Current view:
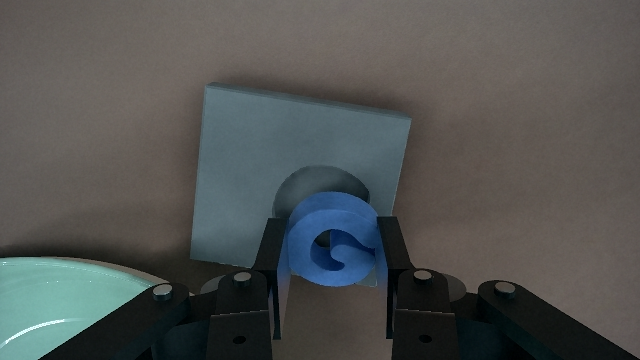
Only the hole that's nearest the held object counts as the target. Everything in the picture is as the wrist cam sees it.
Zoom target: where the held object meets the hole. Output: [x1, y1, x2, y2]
[220, 60, 440, 280]
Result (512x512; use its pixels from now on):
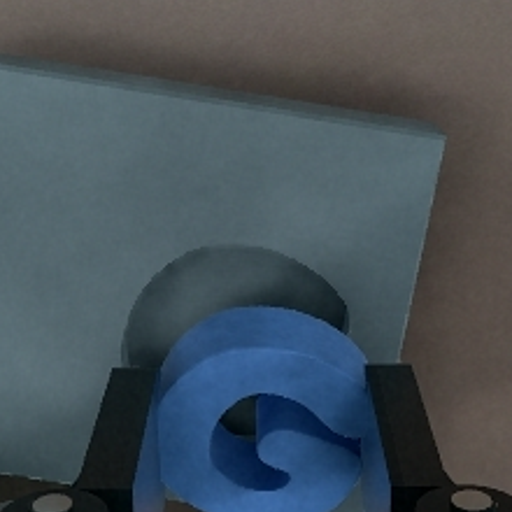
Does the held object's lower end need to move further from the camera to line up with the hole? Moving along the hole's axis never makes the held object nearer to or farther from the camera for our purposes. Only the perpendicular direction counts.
No
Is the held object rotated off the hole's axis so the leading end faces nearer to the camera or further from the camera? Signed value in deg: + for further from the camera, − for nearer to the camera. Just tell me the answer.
-12
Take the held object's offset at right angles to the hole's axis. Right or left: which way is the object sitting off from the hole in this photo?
right
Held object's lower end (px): [261, 391]
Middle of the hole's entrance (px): [235, 348]
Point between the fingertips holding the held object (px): [262, 426]
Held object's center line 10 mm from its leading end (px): [262, 431]
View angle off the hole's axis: 20°
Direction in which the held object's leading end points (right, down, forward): [0.02, -0.47, 0.88]
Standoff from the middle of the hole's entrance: 6.9 mm
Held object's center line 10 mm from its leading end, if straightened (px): [261, 418]
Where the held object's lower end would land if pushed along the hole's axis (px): [262, 375]
